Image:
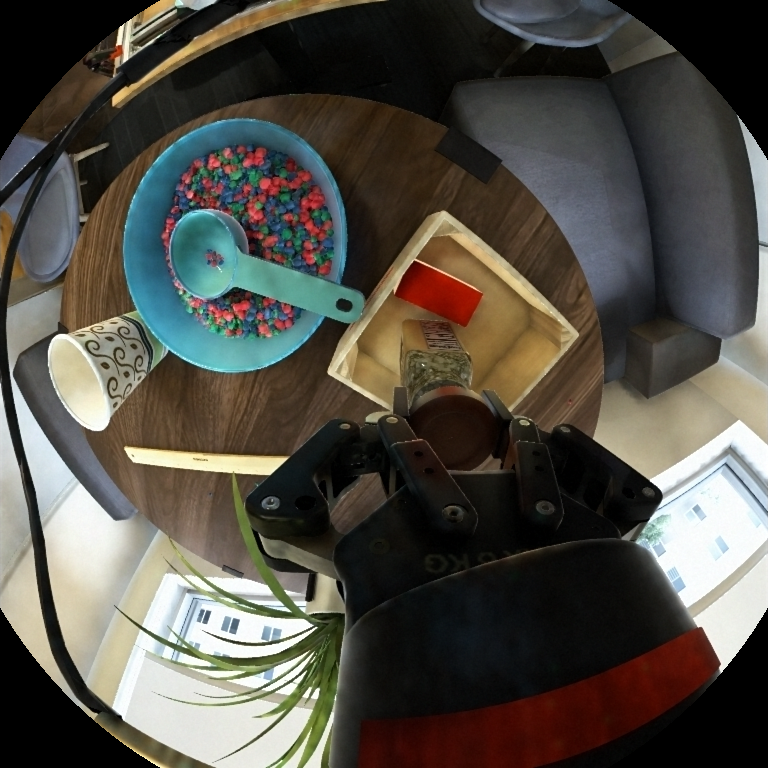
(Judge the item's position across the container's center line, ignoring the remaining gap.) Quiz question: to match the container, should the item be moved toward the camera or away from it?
Away from it
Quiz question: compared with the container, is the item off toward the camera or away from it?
Toward it
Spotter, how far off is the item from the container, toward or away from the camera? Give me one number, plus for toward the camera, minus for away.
+2.0 mm
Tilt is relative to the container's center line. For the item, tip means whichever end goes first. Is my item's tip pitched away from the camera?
Yes.
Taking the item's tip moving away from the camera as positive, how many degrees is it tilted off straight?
8°
